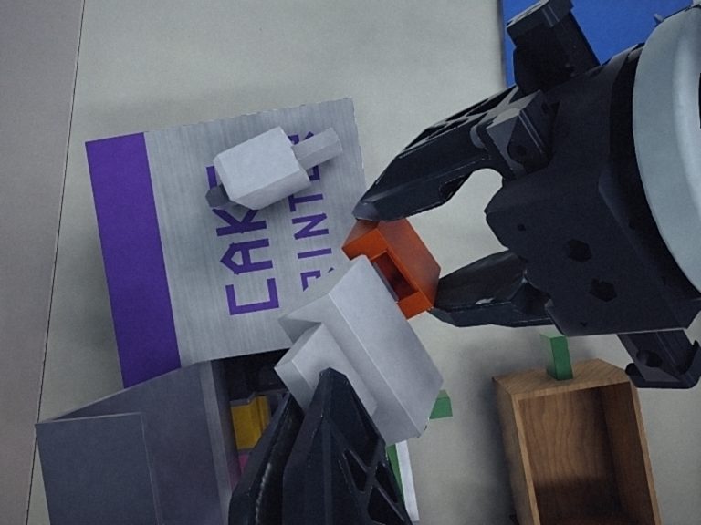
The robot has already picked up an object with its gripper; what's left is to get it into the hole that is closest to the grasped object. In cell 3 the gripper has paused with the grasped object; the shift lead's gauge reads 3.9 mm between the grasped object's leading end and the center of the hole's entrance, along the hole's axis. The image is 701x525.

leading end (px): [379, 281]
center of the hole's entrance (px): [387, 277]
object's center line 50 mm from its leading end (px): [315, 367]
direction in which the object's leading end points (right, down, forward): [0.35, -0.38, 0.85]
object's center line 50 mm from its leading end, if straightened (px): [340, 382]
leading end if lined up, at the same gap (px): [385, 283]
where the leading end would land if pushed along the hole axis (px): [381, 276]
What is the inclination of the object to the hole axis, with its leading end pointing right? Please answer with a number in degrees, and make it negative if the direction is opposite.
8
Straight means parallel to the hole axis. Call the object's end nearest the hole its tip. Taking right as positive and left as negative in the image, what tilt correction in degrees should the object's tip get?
-8°
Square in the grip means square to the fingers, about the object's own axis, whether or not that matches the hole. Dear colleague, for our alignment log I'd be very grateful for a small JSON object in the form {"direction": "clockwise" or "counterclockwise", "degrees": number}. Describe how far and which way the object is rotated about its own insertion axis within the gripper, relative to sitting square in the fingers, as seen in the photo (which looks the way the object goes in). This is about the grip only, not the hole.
{"direction": "clockwise", "degrees": 6}
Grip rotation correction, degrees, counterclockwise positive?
+6°
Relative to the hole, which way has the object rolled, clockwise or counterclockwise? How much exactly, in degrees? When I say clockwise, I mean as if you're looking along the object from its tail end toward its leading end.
clockwise, 1°
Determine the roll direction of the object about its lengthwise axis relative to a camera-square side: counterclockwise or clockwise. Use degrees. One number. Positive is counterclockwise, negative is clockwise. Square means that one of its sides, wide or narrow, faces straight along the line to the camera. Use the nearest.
-24
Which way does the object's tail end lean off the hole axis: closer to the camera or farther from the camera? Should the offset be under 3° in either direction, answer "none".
none
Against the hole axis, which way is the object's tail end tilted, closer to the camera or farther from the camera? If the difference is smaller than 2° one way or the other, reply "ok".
ok
